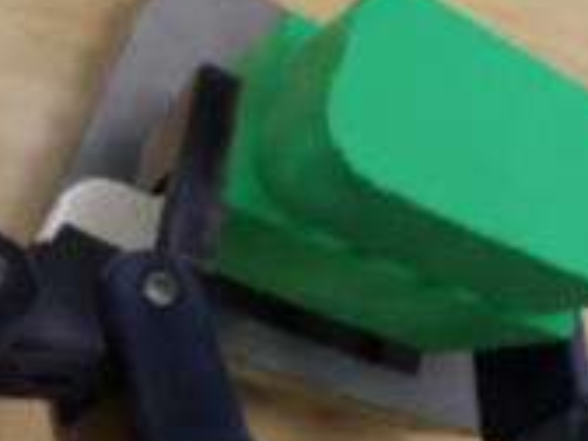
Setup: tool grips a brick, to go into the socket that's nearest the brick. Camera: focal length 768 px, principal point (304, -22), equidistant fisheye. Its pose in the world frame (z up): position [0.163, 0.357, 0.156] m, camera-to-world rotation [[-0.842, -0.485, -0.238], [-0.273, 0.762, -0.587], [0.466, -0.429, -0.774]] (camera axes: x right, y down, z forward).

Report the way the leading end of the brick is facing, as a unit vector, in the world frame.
[-0.01, 0.00, -1.00]
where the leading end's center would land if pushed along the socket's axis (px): (314, 232)
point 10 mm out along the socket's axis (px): (327, 240)
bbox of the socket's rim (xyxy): [115, 100, 450, 378]
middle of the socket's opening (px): (302, 248)
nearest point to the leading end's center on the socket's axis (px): (309, 246)
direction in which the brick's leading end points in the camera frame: [-0.46, 0.44, 0.78]
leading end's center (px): (322, 230)
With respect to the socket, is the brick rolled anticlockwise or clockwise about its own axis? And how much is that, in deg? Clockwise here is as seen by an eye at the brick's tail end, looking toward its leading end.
0.3° anticlockwise
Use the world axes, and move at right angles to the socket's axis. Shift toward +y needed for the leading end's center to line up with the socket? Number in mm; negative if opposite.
4
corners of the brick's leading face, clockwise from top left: (202, 88), (465, 215), (435, 355), (142, 240)
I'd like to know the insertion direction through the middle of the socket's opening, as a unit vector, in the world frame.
[0.00, 0.00, -1.00]
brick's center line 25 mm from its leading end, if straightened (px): (397, 205)
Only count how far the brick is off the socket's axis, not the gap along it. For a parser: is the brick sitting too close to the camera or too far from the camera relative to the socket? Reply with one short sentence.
It is too far from the camera.
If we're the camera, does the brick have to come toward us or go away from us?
toward us
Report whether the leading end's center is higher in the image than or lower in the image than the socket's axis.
higher
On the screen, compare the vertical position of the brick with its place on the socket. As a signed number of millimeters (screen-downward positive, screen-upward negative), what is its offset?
-2 mm
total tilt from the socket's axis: 0.7°
